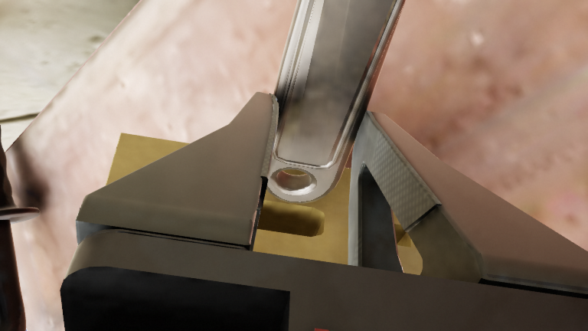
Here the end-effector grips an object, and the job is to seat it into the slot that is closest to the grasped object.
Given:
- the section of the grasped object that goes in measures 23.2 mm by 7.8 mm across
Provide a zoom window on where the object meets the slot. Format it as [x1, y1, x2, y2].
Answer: [170, 0, 460, 290]
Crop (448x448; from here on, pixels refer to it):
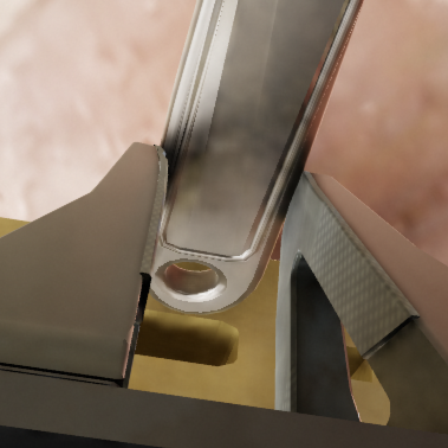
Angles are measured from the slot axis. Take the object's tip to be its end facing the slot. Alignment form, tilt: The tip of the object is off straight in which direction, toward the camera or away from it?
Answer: The tip is off straight by 7.4° toward the camera.
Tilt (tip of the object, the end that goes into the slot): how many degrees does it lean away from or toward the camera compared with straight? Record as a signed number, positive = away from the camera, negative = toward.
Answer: -7.4°
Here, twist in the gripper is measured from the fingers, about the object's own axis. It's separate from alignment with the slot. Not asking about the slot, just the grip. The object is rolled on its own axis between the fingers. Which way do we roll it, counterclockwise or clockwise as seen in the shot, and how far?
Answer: Counterclockwise, 1.7°
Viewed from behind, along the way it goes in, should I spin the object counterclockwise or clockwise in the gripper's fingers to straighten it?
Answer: counterclockwise
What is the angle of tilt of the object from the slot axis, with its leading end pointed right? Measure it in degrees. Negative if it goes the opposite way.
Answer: -0.4
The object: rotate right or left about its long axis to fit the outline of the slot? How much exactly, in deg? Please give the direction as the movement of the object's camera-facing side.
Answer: right, 1.2°
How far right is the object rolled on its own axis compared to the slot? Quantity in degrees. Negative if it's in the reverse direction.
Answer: -1.2
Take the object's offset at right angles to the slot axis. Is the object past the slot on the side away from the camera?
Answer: Yes
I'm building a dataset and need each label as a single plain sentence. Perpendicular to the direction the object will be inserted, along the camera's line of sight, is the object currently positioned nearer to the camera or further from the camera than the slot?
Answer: It is positioned further from the camera.
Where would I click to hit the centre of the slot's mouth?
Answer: [176, 336]
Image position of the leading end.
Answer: [186, 303]
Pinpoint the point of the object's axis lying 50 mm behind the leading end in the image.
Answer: [243, 123]
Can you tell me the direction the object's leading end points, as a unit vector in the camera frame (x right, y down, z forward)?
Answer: [-0.18, 0.59, 0.79]
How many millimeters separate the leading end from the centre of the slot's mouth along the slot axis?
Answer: 11.2 mm
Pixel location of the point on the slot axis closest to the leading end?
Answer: [183, 313]
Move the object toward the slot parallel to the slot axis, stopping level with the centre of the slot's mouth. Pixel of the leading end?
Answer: [179, 327]
